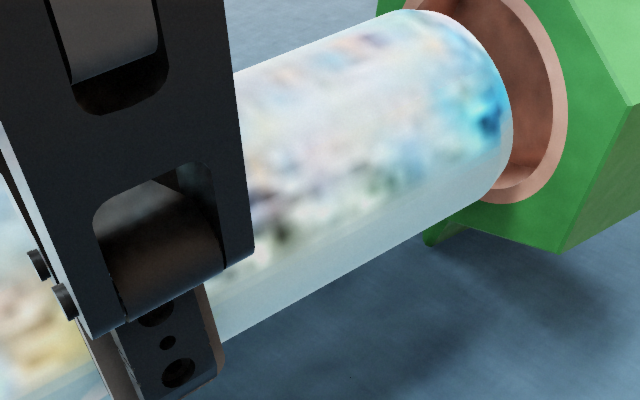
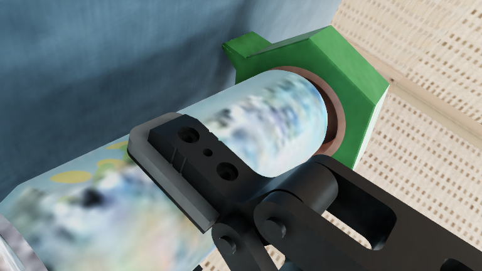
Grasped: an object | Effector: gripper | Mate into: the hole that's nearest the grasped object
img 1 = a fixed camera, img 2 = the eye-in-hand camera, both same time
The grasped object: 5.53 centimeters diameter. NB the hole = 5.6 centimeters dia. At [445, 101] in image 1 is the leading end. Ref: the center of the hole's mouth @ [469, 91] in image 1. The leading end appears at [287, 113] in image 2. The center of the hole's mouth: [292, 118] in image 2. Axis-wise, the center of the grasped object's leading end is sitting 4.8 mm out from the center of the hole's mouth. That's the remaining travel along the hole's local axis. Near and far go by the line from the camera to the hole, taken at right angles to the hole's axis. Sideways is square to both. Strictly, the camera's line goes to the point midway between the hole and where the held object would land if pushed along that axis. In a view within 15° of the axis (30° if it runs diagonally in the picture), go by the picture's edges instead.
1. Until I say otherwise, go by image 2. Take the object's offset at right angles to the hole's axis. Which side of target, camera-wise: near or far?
Near.

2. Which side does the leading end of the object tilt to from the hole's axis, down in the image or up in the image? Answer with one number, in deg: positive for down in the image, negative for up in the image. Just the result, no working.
5

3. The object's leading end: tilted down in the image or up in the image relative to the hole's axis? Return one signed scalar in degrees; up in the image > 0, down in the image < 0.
-5

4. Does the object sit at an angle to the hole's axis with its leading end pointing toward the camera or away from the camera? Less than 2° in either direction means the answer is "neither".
neither

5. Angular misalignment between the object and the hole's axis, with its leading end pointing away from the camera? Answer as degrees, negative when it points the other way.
-1
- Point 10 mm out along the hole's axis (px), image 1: [442, 101]
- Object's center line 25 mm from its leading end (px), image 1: [372, 135]
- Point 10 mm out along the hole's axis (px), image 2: [284, 125]
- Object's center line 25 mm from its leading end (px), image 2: [264, 128]
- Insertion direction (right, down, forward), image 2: [0.53, -0.44, 0.72]
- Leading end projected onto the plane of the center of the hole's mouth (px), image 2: [290, 110]
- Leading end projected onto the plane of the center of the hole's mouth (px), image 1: [458, 96]

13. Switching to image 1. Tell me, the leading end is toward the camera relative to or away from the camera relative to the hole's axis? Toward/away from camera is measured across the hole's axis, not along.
Away

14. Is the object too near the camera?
No
